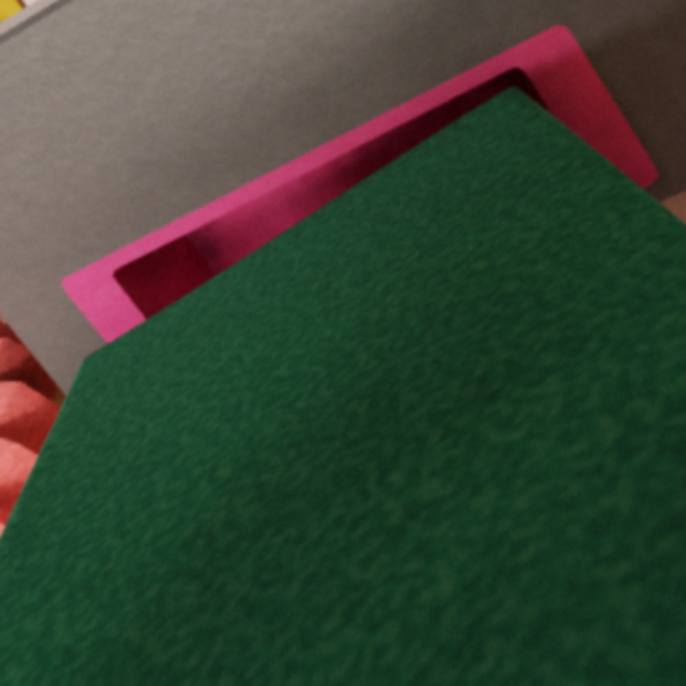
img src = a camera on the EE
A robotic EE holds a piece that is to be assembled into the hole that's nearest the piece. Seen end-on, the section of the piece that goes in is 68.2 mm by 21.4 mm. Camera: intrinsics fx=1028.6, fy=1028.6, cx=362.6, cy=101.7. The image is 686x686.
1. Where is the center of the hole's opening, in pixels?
(346, 233)
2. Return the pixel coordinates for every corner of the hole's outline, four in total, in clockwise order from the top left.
(109, 272), (525, 58), (600, 190), (193, 382)
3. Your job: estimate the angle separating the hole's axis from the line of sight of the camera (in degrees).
30°
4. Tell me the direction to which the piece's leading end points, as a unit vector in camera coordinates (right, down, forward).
[-0.06, -0.19, 0.98]
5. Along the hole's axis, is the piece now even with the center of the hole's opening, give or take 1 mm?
No
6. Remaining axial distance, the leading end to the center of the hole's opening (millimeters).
13.3 mm
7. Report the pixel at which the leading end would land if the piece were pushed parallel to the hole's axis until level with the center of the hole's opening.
(351, 231)
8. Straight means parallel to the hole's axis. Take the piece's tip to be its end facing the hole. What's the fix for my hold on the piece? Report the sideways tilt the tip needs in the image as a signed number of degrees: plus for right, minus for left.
6°
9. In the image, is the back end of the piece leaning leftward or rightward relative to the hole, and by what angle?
Rightward, 6°
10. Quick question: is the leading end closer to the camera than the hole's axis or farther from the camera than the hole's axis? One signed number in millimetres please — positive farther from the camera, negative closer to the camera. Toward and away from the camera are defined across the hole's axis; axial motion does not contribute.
-0.4
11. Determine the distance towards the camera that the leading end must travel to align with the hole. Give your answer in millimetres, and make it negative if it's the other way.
-0.4
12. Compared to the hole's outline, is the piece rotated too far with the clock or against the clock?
against
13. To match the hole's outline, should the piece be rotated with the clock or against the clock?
with
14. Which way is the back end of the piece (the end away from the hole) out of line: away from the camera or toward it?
Toward it
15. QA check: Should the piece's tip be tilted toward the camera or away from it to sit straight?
The tip should be tilted 12° toward the camera.
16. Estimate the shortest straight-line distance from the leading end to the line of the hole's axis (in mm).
0.8 mm
